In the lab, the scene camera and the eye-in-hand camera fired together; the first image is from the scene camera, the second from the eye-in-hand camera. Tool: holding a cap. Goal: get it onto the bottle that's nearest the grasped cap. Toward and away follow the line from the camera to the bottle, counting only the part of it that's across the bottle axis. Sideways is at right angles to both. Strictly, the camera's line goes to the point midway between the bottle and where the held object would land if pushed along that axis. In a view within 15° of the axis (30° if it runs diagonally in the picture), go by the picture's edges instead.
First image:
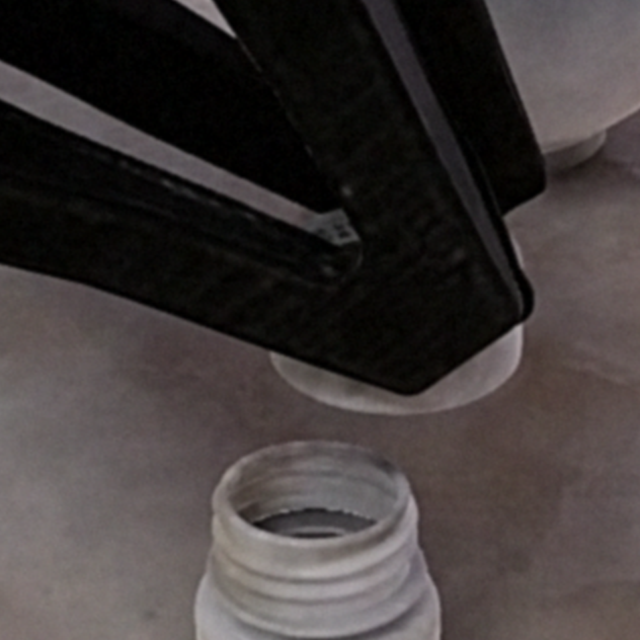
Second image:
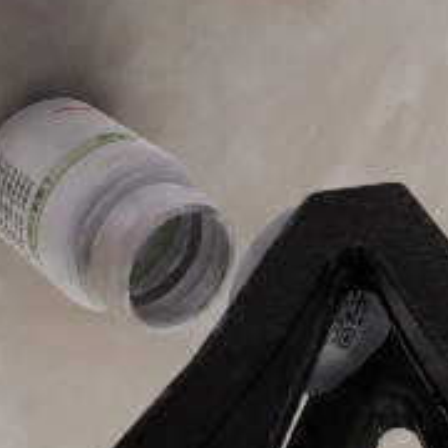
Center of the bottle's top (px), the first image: (311, 489)
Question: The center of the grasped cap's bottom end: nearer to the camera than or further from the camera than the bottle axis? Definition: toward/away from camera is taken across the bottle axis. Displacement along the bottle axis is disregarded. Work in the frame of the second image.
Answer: Further
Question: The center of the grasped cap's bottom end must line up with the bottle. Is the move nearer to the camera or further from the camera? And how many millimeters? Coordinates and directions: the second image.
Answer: 3 mm nearer
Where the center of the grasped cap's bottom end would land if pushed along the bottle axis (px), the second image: (222, 232)
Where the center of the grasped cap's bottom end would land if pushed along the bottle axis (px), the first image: (392, 492)
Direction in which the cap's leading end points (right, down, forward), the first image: [0.12, 0.83, 0.54]
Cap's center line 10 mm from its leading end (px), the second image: (338, 310)
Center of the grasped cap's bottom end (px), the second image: (293, 279)
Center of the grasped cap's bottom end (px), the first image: (393, 347)
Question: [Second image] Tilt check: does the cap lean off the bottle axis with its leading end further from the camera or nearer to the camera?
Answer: Nearer
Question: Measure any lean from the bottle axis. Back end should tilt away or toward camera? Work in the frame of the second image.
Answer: toward
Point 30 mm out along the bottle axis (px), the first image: (304, 251)
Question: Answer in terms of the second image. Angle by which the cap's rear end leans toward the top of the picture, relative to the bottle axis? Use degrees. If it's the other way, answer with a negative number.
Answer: 0
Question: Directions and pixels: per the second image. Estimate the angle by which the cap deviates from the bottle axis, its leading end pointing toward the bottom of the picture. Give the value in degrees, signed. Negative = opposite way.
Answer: 0
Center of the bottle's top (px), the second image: (181, 270)
